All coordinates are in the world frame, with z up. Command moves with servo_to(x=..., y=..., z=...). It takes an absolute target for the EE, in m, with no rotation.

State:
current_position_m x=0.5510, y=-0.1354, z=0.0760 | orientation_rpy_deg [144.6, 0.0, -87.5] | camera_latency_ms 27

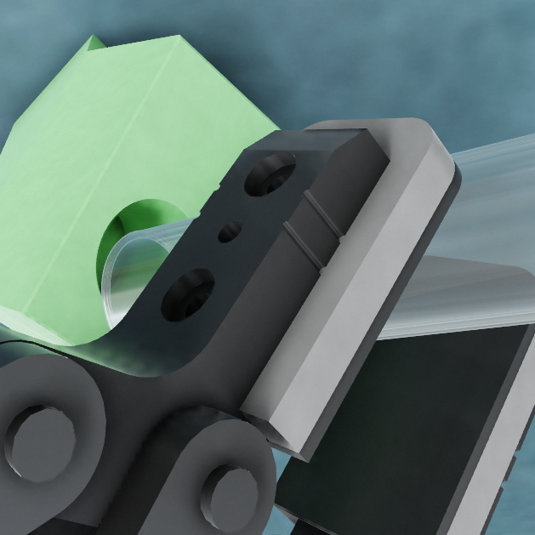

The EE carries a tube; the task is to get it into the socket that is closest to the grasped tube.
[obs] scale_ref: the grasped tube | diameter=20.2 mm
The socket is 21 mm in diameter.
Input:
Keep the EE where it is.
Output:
servo_to(x=0.5510, y=-0.1354, z=0.0760)
